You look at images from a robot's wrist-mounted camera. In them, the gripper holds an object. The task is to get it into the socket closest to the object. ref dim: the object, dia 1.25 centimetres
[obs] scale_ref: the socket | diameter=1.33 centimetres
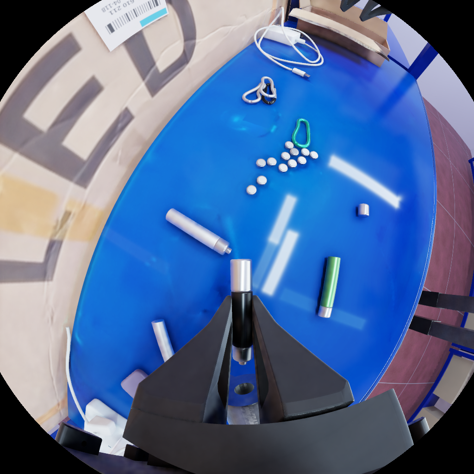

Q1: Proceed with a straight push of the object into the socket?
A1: No. Tilt the object's rear end 11.7° to the left, pivoting on its leading end. Shift the object 3.7 mm to the left and 2.0 mm away from the viewer. Then slide it straight in.

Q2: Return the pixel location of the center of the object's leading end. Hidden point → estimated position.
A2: [242, 363]

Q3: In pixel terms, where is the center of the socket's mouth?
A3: [244, 388]

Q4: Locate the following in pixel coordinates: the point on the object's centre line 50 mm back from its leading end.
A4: [241, 285]

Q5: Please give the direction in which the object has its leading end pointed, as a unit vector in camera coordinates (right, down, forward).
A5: [0.02, 0.99, -0.14]

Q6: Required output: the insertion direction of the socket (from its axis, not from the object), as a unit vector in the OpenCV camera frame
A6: [0.22, 0.97, -0.13]

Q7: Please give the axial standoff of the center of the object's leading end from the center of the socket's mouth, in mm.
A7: 22.1 mm

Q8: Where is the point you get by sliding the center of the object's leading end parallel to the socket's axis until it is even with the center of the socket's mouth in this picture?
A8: [250, 388]

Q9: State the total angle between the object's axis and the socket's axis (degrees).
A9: 11.7°
